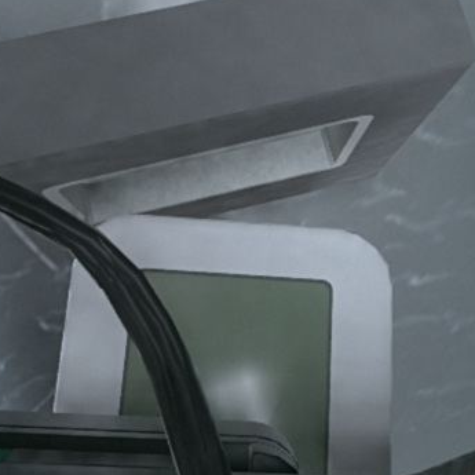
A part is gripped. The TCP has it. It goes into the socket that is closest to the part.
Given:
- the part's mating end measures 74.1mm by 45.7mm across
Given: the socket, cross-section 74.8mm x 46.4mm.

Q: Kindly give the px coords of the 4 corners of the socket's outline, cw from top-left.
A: [55, 188], [361, 118], [333, 166], [91, 223]
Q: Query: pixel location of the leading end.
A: [235, 238]
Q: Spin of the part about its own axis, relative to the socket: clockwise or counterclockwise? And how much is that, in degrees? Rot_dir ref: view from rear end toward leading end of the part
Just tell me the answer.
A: Clockwise, 0.7 degrees
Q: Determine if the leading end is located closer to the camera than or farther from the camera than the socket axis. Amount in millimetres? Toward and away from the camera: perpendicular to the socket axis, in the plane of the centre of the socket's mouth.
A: Farther, 0.1 mm
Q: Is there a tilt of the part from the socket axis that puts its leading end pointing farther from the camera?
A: Yes
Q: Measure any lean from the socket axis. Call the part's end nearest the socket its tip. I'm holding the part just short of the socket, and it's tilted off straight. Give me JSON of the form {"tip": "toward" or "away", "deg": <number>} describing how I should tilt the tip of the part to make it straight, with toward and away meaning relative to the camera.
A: {"tip": "toward", "deg": 4.0}
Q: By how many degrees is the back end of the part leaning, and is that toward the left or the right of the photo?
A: 17.4°, toward the left.
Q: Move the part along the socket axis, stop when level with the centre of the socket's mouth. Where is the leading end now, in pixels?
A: [220, 174]
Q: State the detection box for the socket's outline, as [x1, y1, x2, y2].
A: [55, 118, 361, 223]
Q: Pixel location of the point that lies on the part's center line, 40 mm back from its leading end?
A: [225, 395]
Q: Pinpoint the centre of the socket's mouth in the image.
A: [213, 176]
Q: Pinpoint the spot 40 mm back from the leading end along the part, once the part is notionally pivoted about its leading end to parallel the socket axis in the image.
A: [273, 390]
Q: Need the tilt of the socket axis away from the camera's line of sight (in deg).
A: 76.3 degrees
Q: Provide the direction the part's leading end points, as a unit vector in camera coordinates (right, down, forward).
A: [0.05, -0.96, 0.29]
